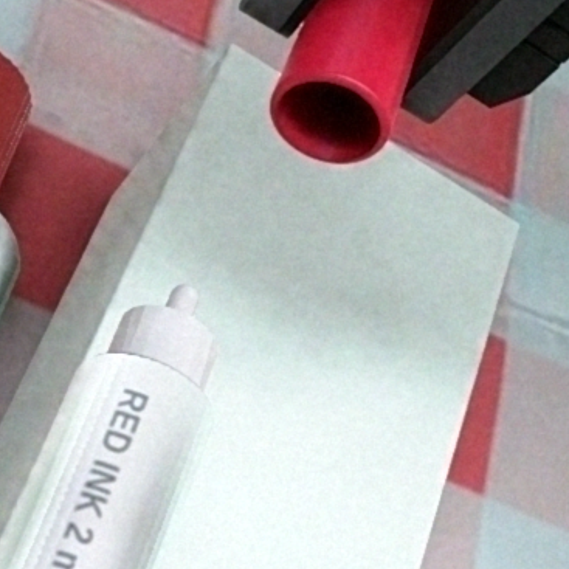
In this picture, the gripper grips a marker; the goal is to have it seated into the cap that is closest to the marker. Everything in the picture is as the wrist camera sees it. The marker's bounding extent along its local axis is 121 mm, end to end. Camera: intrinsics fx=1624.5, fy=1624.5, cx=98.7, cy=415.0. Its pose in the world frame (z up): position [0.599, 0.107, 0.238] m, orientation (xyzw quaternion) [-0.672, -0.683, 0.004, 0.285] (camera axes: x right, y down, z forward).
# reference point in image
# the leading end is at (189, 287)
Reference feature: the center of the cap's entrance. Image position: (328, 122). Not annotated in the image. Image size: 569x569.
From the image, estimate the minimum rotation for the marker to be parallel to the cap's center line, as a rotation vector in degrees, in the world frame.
[0, -1, 0]
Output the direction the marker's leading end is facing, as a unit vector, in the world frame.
[-0.91, 0.42, 0.01]
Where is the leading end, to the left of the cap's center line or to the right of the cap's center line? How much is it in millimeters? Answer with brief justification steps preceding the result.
Leading end at (189, 287), cap at (328, 122)
Gap along the axis ≈ 27.1 mm
Pushed straight in, it lands at (263, 107)
Its miss has a component of 65.7 px to the left
Scale that way ≈ 8.92 px/mm
Offset = 65.7 / 8.92 = 7.4 mm
=> 7.4 mm left
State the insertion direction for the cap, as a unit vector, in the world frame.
[-0.90, 0.43, 0.00]
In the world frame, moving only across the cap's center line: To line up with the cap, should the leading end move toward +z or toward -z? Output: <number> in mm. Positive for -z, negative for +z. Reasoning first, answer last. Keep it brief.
Move to the right ≈ 7.4 mm, along [0.42, 0.87, 0.25]
Move away from the viewer ≈ -1.6 mm, along [0.11, 0.23, -0.97]
z: 7.4 × 0.25 + -1.6 × -0.97 = 3.4 mm
=> -3.4
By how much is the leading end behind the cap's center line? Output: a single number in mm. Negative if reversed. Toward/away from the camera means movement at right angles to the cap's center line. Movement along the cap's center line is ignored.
+1.6
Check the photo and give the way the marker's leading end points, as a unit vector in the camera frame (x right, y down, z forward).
[0.33, -0.79, 0.51]
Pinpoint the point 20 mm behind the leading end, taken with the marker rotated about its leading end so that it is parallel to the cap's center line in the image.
(126, 440)
